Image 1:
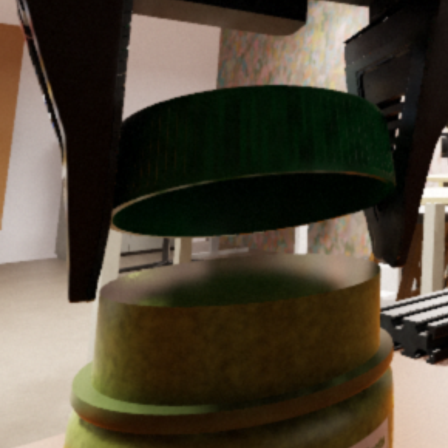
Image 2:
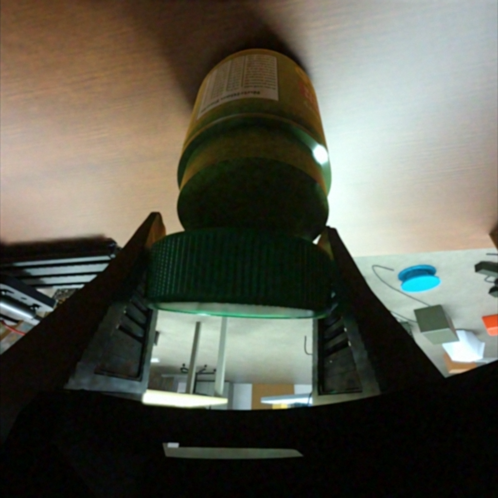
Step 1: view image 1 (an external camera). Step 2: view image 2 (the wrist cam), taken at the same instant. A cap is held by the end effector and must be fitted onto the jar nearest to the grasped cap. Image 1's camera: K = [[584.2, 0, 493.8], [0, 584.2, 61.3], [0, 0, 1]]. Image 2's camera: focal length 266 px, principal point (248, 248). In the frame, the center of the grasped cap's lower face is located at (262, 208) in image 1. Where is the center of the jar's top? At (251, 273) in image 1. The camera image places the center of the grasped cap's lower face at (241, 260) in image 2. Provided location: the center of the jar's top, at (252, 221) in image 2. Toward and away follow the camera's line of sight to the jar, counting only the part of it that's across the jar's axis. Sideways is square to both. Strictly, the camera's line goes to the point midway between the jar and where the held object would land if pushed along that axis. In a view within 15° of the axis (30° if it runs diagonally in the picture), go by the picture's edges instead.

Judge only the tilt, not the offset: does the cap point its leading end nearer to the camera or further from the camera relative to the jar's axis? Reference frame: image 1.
Nearer
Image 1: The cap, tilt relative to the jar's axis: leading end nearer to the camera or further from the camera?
Nearer
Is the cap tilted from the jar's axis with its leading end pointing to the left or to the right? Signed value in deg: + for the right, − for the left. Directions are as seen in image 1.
5
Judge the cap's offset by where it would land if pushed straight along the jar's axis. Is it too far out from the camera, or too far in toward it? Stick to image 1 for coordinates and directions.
Too far out from the camera, 7.6 mm.
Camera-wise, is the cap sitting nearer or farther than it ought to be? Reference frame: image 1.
farther
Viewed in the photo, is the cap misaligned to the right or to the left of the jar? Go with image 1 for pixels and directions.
Right
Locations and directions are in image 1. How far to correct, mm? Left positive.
1.7 mm
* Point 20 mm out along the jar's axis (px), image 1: (256, 186)
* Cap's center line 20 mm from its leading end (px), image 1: (259, 133)
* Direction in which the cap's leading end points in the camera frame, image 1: [0.19, 0.90, -0.38]
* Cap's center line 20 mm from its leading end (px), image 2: (237, 312)
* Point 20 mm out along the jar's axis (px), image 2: (250, 264)
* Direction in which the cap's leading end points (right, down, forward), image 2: [0.05, -0.95, 0.30]
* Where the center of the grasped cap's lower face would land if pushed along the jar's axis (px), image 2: (243, 231)
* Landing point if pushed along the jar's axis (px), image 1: (259, 268)
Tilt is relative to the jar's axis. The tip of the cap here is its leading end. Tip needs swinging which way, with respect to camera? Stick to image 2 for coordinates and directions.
Away from the camera.
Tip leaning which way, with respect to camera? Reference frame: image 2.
Toward the camera.
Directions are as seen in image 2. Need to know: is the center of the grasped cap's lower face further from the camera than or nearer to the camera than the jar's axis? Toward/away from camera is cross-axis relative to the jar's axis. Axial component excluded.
Further
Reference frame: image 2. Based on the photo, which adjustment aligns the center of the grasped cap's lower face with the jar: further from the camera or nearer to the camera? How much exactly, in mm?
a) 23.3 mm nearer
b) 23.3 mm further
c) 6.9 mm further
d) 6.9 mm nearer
d
